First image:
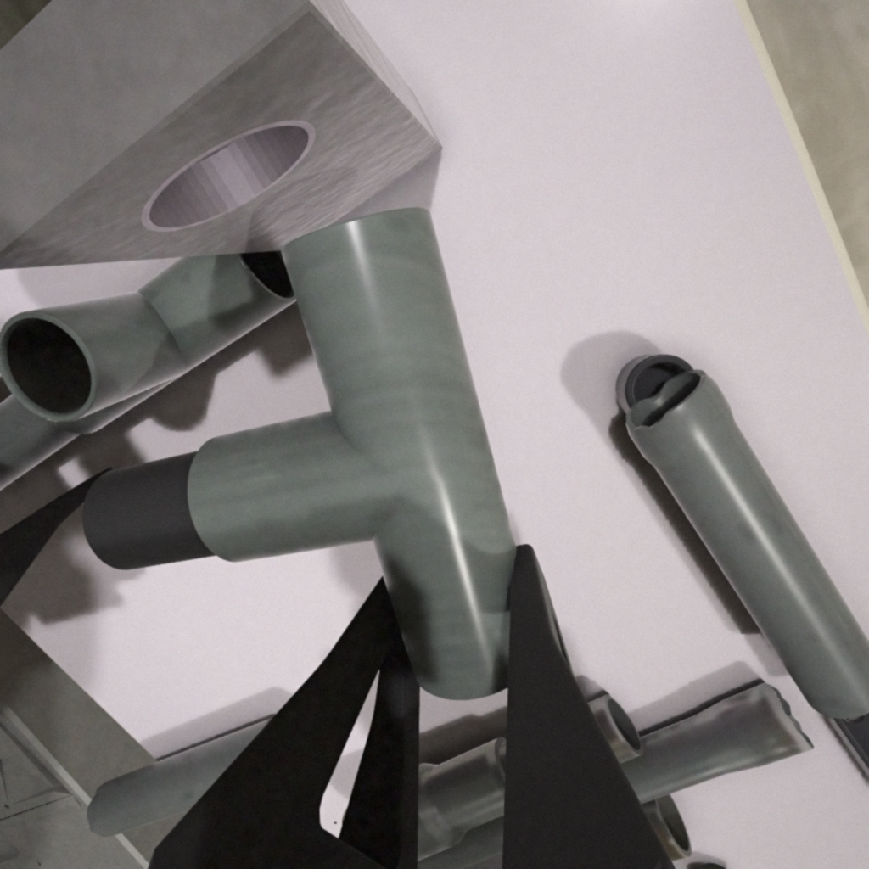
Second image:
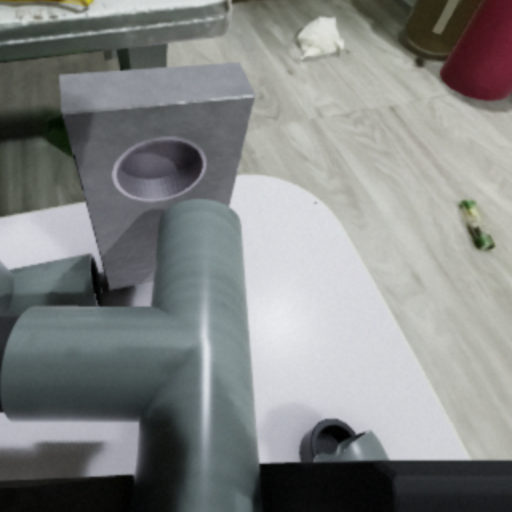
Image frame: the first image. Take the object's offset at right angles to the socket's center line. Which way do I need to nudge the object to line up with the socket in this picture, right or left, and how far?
Left, 15.5 mm
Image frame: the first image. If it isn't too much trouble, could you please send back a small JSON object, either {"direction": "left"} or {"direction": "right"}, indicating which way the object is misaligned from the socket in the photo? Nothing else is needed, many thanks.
{"direction": "right"}
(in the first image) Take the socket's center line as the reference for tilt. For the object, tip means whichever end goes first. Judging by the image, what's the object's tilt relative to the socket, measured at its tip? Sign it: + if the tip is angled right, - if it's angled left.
15°
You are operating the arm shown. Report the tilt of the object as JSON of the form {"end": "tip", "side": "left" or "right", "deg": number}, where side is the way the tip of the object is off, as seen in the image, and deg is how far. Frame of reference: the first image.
{"end": "tip", "side": "right", "deg": 15}
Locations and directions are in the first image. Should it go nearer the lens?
Yes
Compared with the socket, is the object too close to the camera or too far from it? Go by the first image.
Too far
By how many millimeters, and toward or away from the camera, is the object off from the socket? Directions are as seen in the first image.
9.9 mm away from the camera.
